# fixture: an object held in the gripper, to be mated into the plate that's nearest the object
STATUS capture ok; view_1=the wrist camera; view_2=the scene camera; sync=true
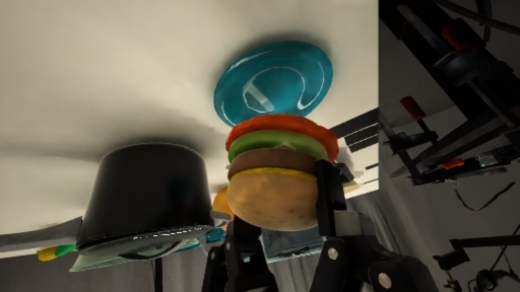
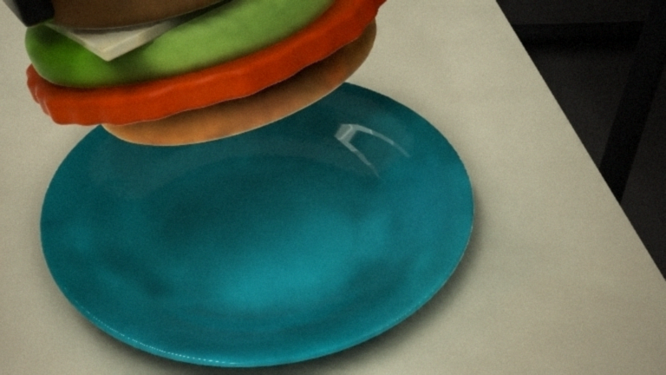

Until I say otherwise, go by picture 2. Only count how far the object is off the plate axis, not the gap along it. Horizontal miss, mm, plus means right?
-1.1 mm
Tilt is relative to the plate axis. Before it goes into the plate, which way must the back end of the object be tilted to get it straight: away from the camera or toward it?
The back end must be tilted 12° toward the camera.
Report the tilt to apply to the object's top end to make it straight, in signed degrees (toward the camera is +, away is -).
+12°
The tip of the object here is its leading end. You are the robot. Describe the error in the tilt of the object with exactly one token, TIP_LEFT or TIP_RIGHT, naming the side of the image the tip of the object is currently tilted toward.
TIP_RIGHT
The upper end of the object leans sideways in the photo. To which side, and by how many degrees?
Left, 17°
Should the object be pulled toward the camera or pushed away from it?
pushed
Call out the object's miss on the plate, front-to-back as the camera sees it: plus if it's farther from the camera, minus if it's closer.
-0.8 mm
